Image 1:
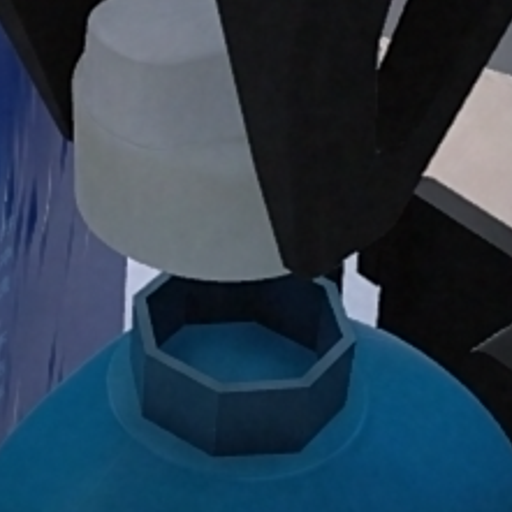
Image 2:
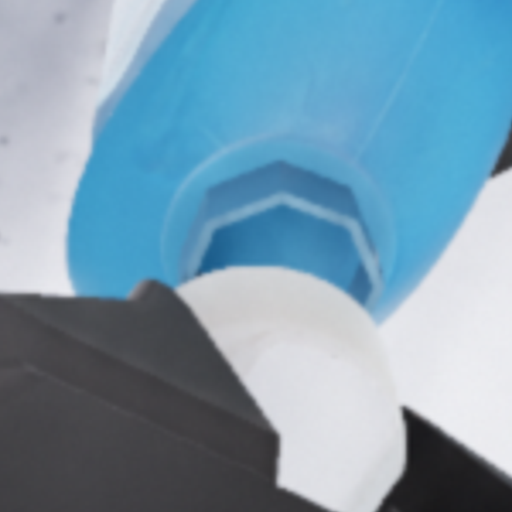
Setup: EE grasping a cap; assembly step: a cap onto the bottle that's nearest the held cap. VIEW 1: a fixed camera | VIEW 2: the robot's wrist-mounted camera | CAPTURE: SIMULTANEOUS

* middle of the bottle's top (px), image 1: x=243, y=317
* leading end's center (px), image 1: x=219, y=189
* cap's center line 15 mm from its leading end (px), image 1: x=227, y=73
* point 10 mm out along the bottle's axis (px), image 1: x=250, y=251
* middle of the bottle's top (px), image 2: x=282, y=288
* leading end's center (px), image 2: x=257, y=386
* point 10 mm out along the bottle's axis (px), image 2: x=285, y=325
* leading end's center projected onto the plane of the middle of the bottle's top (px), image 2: x=253, y=307
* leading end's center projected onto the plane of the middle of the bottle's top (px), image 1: x=207, y=325
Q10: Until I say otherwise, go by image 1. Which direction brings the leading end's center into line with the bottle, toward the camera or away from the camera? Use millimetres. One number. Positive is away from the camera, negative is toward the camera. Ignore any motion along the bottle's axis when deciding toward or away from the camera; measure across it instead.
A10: 2.1
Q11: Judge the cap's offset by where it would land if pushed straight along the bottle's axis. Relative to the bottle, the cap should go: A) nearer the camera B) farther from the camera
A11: B
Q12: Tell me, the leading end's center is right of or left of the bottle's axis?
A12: left
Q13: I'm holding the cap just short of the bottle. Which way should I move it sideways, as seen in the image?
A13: Right.
